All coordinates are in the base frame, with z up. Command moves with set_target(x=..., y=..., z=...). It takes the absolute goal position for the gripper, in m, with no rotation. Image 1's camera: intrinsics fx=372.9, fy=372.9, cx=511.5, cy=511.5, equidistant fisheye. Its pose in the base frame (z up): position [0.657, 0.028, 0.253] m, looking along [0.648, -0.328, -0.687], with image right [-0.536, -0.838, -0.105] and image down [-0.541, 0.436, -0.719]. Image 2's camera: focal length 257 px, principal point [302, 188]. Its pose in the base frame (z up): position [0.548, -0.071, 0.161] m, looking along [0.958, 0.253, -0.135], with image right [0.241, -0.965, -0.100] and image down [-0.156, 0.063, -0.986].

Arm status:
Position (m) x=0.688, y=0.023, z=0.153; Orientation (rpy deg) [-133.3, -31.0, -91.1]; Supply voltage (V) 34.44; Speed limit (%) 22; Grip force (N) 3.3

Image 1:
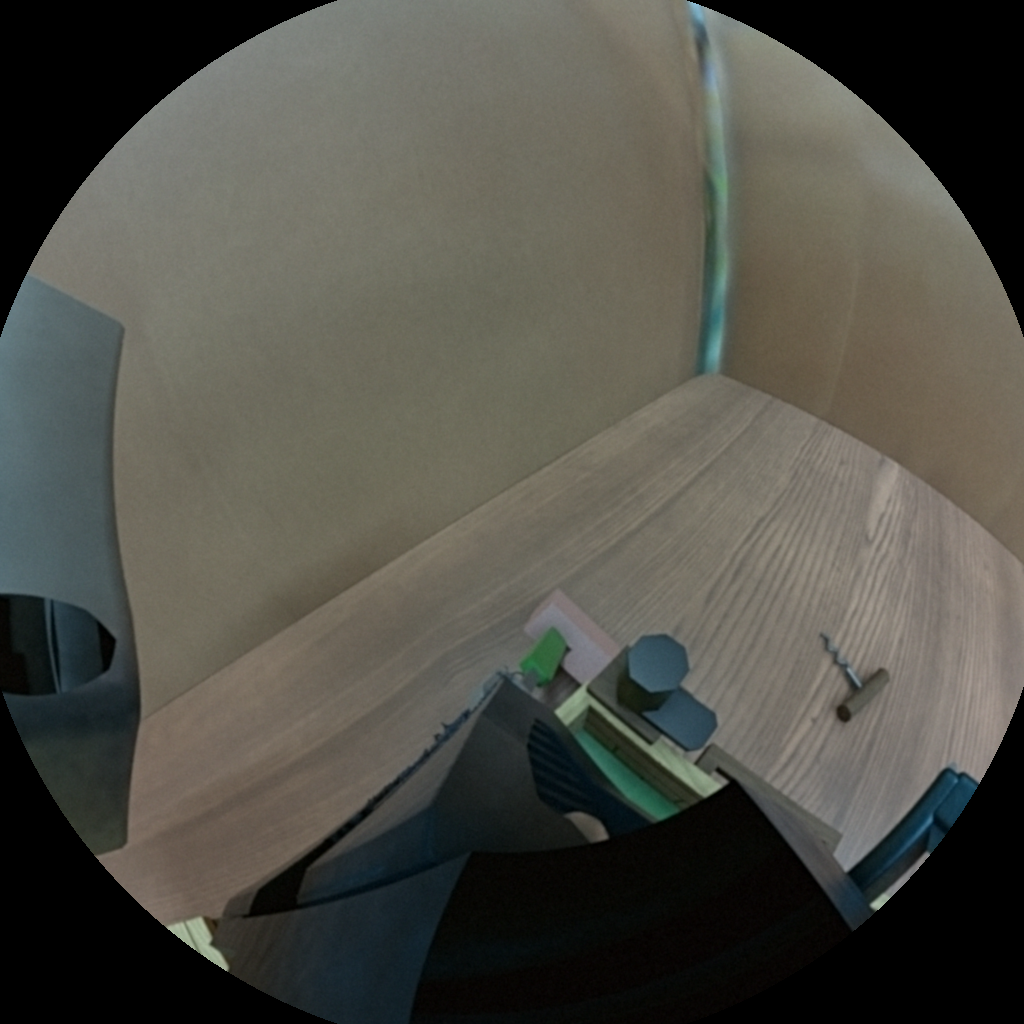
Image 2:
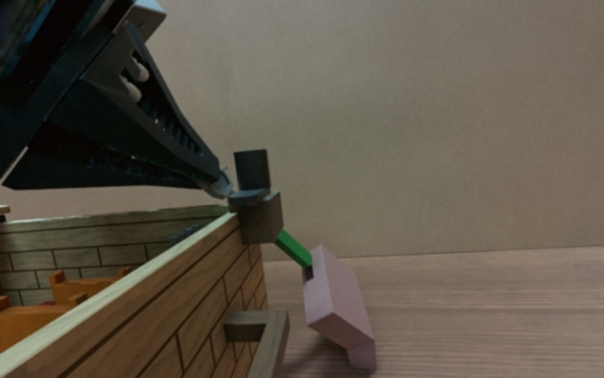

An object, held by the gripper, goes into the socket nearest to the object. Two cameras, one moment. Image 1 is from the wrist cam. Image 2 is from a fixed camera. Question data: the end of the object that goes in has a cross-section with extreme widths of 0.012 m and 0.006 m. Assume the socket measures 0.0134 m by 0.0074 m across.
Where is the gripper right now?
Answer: x=0.688, y=0.023, z=0.153

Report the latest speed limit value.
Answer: 22%

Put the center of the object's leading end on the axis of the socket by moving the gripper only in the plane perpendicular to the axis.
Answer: set_target(x=0.684, y=0.025, z=0.149)
